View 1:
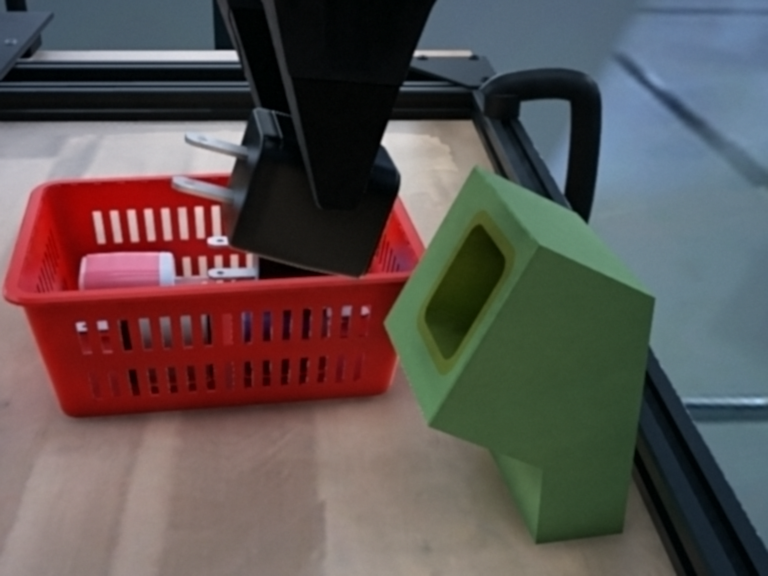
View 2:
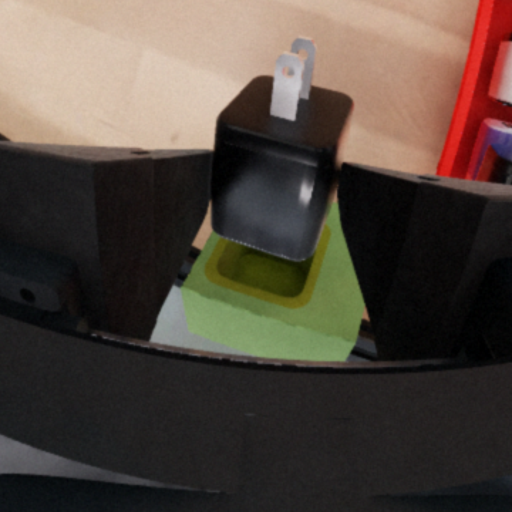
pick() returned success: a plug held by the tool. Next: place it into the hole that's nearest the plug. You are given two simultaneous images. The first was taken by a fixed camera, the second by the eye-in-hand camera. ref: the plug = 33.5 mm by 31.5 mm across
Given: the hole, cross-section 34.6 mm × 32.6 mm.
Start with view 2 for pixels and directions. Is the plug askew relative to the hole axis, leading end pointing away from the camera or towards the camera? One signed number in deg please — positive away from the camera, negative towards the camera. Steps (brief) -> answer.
If it were straight, the plug would be seen about 38° from end-on
It's seen about 47° from end-on
Its rear end leans 47 - 38 = 9° away from the camera, so its leading end points towards the camera
Final answer: -9
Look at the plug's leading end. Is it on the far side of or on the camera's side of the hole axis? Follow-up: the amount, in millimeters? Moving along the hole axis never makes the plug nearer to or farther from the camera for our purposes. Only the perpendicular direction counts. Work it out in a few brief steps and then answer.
View 2: leading end at [274, 217], hole at [270, 251]
View 1: leading end at [376, 211], hole at [462, 290]
Let g be the gap along the axis, d the offset away from view 2's camera, and s the offset to the right in view 2
s ≈ 0.0 mm
In view 2 it looks 10.2 mm out along the axis: 0.56 g + 0.83 d = 10.2
In view 1 it looks 30.5 mm out along the axis: 0.91 g + 0.03 d + 0.42 s = 30.5
Solving: g = 33.9 mm, d = -10.6 mm
Final answer: Camera's side, 10.6 mm
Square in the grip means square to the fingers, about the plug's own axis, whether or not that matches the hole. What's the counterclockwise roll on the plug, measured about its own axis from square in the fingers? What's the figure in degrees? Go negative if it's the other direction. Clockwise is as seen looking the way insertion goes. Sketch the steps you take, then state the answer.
Across its leading end, its midline runs from [229, 203] to [320, 231]
Square in the fingers, that would run from [226, 212] to [322, 222]
So it's rolled about 16° clockwise
Final answer: -16
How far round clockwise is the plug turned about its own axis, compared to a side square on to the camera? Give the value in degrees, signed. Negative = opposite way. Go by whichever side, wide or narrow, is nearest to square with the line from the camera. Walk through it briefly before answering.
Across its leading end, its midline runs from [229, 203] to [320, 231]
Square to the camera, that would run from [226, 210] to [322, 224]
So it's rolled about 13° clockwise
Final answer: +13
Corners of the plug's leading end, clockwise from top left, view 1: [385, 141], [407, 179], [367, 284], [349, 239]
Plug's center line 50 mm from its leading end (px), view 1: [200, 165]
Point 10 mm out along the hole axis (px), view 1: [433, 277]
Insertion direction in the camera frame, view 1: [0.86, 0.36, 0.36]
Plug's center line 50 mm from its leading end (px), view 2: [295, 67]
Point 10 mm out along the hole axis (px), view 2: [272, 235]
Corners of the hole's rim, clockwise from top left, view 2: [245, 206], [323, 228], [299, 301], [211, 273]
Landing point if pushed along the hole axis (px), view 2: [267, 274]
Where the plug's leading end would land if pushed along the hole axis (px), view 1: [478, 256]
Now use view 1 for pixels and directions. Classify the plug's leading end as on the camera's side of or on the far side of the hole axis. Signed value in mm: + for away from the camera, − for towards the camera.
-0.5
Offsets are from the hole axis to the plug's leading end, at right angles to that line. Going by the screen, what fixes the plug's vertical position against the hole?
Bring it lower
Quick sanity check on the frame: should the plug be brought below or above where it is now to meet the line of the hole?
Below
